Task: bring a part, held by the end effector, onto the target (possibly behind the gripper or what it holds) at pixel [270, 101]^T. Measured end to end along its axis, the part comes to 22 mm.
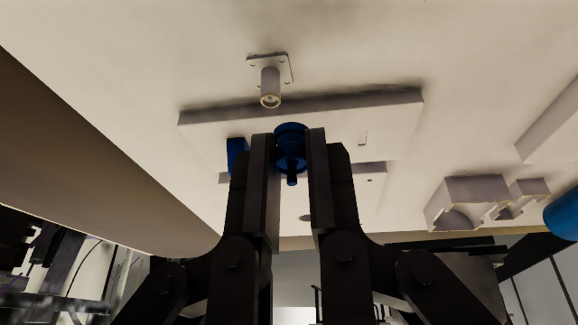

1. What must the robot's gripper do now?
Move the part 8.5 mm left and 1.3 mm to the near side. Then slide it straight on.
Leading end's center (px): (291, 132)
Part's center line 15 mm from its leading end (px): (292, 166)
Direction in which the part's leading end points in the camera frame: [0.00, -0.87, 0.50]
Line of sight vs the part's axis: 54°
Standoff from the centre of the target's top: 13.5 mm
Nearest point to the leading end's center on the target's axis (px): (269, 129)
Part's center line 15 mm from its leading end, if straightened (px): (292, 166)
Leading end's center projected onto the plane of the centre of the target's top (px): (291, 104)
